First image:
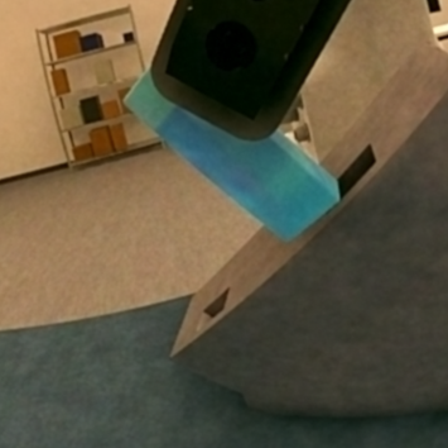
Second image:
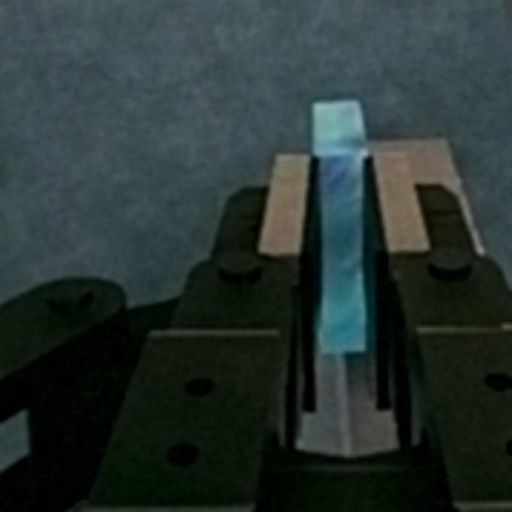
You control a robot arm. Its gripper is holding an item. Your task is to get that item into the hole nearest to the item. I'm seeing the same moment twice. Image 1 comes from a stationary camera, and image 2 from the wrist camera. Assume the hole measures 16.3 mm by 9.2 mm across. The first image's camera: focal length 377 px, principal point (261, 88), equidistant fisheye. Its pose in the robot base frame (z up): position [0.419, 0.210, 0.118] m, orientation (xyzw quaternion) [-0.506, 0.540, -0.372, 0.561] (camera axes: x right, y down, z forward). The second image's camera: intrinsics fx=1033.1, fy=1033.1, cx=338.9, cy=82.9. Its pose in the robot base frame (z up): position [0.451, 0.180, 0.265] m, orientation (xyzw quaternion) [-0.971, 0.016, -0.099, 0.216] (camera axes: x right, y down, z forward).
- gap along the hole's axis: 0.42 cm

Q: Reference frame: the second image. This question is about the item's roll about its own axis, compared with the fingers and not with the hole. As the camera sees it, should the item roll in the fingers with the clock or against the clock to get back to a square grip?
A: with the clock

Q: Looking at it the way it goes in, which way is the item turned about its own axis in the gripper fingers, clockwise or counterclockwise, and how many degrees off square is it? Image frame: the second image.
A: 4° counterclockwise

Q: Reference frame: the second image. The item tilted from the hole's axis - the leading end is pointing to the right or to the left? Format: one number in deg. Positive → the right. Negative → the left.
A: -1
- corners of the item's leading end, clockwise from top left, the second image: (316, 295), (356, 293), (364, 352), (321, 354)
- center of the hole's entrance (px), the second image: (390, 365)

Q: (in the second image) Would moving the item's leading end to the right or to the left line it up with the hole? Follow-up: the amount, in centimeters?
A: right, 0.89 cm

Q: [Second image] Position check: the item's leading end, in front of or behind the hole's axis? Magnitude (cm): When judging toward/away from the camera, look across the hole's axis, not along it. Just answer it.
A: behind, 0.63 cm

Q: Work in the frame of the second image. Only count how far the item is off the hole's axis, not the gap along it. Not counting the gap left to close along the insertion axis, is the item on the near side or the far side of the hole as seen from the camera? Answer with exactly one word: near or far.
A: far

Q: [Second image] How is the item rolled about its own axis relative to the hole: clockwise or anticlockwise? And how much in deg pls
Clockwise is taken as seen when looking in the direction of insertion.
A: anticlockwise, 1°
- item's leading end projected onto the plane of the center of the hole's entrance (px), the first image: (329, 222)
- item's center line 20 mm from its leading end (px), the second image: (339, 235)
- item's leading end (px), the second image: (339, 322)
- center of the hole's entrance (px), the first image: (348, 178)
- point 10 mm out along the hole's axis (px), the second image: (391, 318)
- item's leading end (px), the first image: (313, 212)
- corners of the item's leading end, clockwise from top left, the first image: (288, 222), (338, 181), (341, 200), (286, 243)
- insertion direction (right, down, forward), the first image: [0.81, 0.58, 0.06]
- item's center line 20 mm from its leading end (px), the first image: (237, 149)
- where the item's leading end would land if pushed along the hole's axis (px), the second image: (340, 341)
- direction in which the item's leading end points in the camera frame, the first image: [0.74, 0.67, 0.10]
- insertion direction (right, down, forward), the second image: [0.01, 0.91, 0.41]

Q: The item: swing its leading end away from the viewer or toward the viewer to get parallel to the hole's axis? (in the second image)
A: toward

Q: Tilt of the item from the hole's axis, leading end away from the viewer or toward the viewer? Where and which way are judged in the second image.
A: away

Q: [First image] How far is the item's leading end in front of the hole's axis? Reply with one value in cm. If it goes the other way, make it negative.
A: 0.46

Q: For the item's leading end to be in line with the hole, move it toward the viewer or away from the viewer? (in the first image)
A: away
